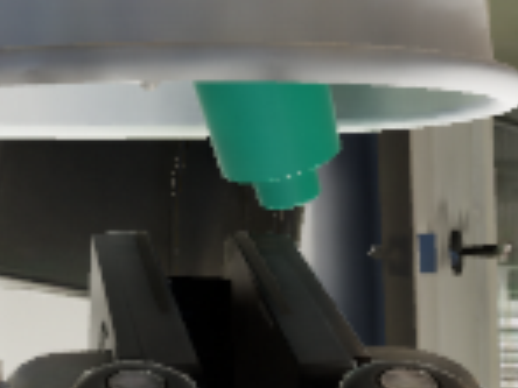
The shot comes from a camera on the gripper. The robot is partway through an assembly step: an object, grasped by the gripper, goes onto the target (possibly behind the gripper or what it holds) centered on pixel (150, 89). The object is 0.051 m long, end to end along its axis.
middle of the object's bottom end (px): (185, 278)
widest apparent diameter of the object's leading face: 103 px
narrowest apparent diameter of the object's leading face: 4 px
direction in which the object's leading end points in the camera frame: [-0.01, -1.00, 0.03]
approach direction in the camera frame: [-0.02, -1.00, 0.02]
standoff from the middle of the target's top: 23.7 mm
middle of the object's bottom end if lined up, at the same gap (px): (154, 275)
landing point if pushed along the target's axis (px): (180, 81)
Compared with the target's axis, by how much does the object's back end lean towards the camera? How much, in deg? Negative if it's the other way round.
0
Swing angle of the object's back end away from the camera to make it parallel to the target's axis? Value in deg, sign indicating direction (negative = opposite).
0
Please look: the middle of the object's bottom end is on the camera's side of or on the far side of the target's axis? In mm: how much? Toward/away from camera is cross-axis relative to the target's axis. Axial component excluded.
Can't tell exactly from this view: somewhere between 23.0 mm to the camera's side and 2.0 mm to the camera's side. A closer look or another angle would help.
